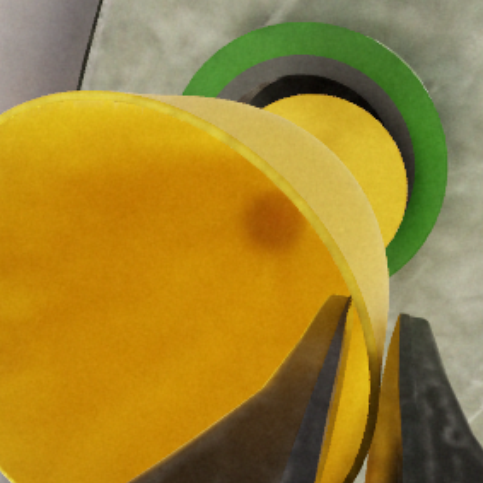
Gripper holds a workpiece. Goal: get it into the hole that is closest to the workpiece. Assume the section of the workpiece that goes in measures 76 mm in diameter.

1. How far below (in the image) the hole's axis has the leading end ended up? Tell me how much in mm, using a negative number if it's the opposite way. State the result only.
6
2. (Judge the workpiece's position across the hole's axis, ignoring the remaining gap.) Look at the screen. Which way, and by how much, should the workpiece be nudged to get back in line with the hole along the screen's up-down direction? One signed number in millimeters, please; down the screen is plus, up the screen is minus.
-6 mm
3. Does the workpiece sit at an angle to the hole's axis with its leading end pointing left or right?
right
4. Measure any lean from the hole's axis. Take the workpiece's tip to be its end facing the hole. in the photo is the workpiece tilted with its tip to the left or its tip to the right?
right
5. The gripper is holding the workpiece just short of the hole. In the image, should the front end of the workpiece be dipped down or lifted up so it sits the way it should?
up
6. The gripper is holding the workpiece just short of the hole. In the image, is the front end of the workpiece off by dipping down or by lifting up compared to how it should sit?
down
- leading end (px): [313, 187]
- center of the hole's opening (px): [301, 167]
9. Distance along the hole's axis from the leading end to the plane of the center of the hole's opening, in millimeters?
Hard to tell from nearly end-on: probably 1 to 28 mm. A look from the side would settle it.
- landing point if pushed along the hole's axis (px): [317, 181]
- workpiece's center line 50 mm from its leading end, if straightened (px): [289, 220]
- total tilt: 4°
